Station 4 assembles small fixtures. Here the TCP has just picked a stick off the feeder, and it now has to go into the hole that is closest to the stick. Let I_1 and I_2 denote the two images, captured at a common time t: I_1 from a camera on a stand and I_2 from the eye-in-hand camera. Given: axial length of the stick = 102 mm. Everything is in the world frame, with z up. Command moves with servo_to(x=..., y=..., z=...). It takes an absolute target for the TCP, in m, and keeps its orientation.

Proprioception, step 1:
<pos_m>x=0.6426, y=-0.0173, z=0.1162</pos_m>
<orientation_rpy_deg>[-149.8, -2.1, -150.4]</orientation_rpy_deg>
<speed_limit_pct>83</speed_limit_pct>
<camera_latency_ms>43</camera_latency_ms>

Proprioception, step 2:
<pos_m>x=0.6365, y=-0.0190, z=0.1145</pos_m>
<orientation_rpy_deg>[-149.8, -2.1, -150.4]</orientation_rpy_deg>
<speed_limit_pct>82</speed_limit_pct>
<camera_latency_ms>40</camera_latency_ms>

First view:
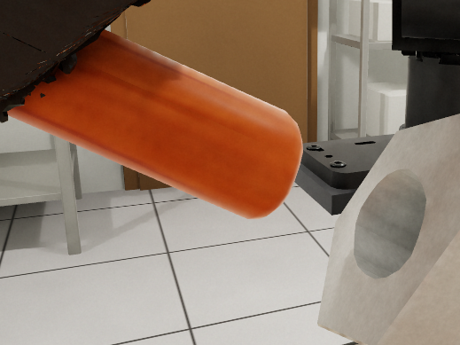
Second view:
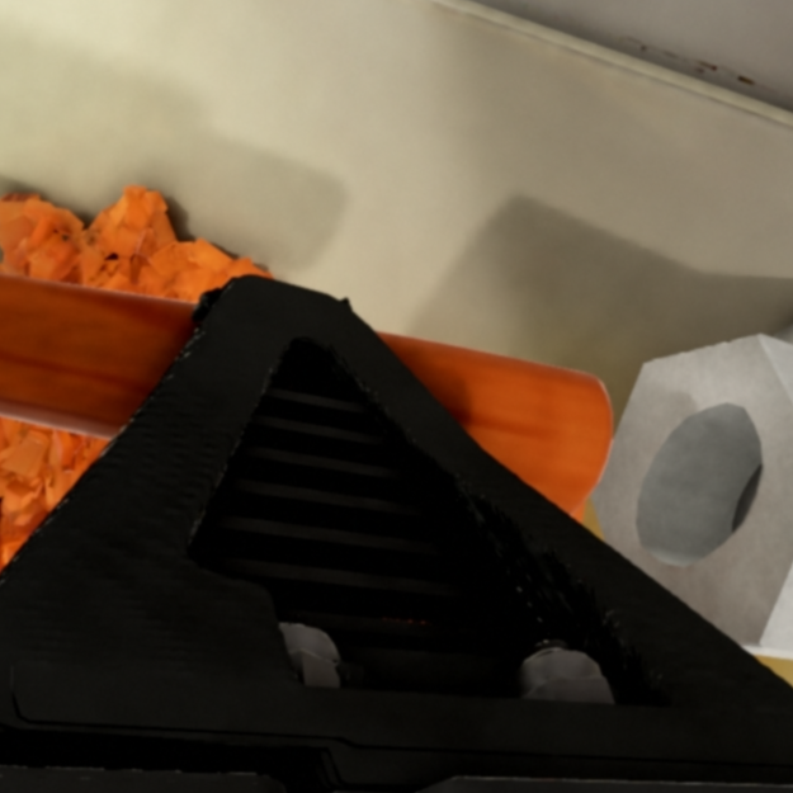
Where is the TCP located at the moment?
x=0.6365, y=-0.0190, z=0.1145
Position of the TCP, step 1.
x=0.6426, y=-0.0173, z=0.1162
